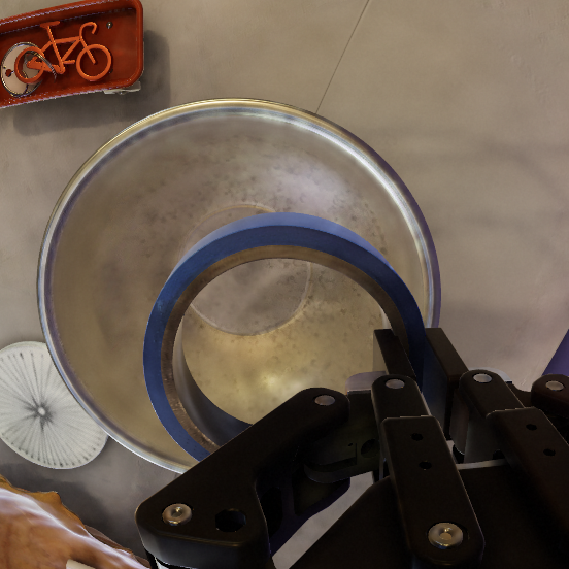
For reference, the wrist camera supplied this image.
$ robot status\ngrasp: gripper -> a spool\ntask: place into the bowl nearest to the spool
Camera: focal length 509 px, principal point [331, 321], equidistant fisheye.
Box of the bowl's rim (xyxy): [45, 111, 430, 475]
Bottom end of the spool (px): [283, 342]
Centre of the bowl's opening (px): [232, 316]
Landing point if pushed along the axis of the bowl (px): [282, 295]
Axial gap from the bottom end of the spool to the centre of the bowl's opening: 51.9 mm
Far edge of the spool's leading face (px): [269, 448]
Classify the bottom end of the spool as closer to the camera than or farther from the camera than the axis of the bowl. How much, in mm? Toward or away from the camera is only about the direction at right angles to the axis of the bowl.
13.1 mm closer
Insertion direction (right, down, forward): [-0.10, -0.38, 0.92]
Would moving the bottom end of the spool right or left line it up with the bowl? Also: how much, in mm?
21.6 mm left
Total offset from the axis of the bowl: 25.2 mm
